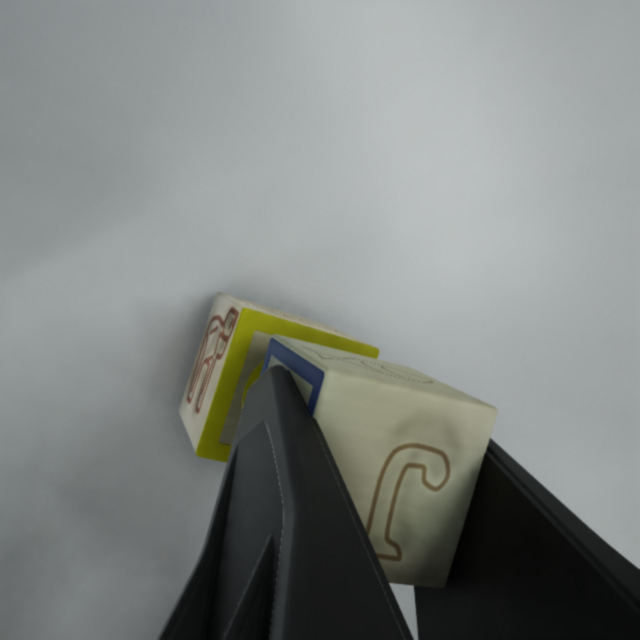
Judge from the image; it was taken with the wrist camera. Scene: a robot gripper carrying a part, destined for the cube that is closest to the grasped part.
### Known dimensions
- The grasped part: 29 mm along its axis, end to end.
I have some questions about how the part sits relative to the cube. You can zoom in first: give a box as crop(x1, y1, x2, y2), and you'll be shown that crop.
crop(80, 140, 470, 530)
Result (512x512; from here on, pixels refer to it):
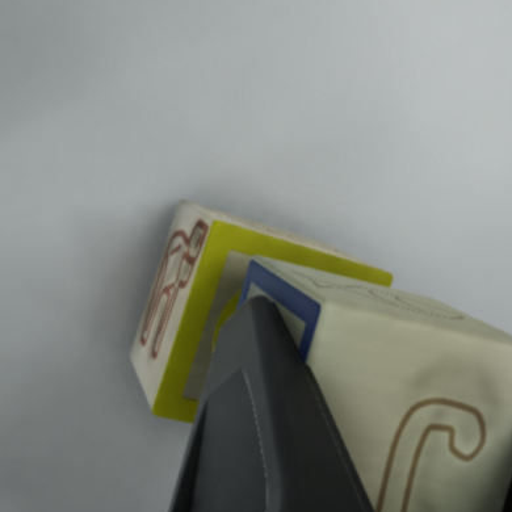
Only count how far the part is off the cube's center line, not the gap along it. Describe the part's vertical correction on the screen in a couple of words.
Move it up
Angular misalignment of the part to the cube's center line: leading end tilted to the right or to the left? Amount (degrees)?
left, 1 degree
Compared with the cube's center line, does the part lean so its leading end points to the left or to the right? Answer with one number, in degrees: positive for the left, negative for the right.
1
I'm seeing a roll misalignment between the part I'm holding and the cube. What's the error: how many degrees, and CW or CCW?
2° CCW
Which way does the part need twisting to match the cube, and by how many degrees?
Clockwise, 2°
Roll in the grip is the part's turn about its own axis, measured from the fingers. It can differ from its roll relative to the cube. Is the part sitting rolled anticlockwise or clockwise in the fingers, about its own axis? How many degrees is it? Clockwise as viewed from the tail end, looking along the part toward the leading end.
0 degrees
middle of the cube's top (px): (277, 342)
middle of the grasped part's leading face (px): (318, 375)
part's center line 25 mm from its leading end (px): (391, 440)
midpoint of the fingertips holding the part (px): (350, 332)
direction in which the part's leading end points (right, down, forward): [-0.33, -0.15, 0.93]
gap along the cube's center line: 7 mm
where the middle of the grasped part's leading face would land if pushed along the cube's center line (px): (303, 361)
